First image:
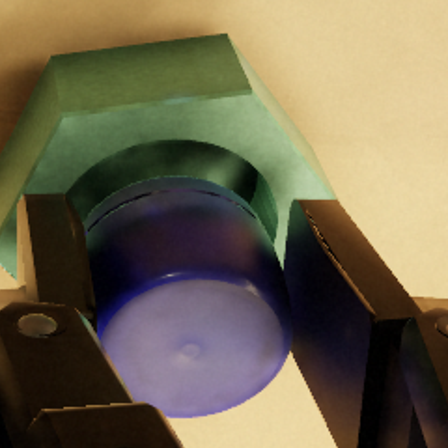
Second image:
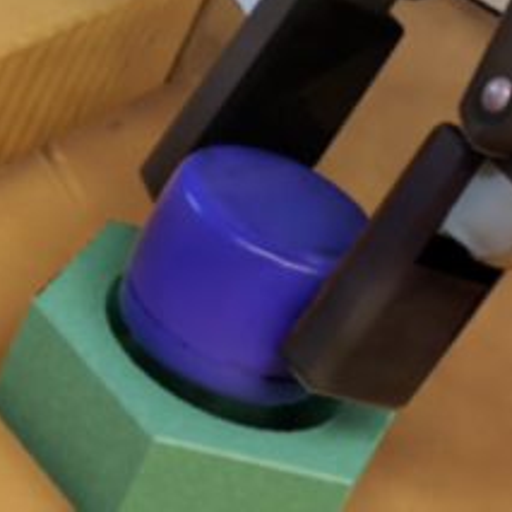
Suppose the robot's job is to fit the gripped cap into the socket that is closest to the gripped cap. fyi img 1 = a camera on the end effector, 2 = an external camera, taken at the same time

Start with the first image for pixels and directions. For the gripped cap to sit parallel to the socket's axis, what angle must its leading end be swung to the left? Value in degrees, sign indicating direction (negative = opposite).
1
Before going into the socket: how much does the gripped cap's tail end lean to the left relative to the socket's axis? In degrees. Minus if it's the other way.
1
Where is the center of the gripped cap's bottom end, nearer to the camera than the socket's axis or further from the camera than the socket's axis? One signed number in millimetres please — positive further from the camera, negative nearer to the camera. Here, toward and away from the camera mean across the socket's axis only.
2
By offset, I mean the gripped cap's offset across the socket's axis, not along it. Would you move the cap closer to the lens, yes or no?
Yes
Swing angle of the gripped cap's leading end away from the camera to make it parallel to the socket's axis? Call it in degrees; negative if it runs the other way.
-1
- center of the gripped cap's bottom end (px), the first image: [167, 252]
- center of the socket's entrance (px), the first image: [164, 233]
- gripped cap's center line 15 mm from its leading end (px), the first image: [182, 317]
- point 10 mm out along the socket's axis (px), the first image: [175, 275]
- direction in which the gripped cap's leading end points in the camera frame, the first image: [0.01, -0.51, 0.86]
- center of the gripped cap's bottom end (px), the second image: [220, 335]
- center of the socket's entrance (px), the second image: [227, 344]
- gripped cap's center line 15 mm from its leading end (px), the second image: [265, 245]
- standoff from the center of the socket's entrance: 2 mm
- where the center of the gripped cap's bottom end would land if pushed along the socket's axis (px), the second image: [215, 346]
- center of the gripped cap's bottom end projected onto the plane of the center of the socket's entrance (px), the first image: [165, 244]
